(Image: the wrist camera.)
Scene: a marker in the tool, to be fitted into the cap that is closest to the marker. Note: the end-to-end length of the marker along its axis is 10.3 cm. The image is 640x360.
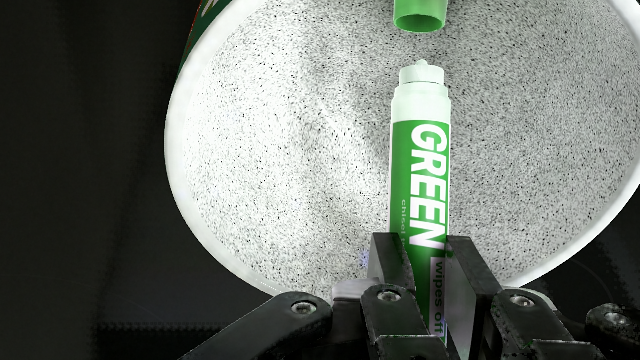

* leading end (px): [421, 59]
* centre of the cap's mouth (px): [418, 23]
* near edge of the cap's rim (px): [419, 14]
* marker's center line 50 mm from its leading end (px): [417, 221]
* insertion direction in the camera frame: [0.11, -0.99, 0.11]
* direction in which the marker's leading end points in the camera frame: [0.05, -0.99, 0.12]
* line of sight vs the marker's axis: 71°
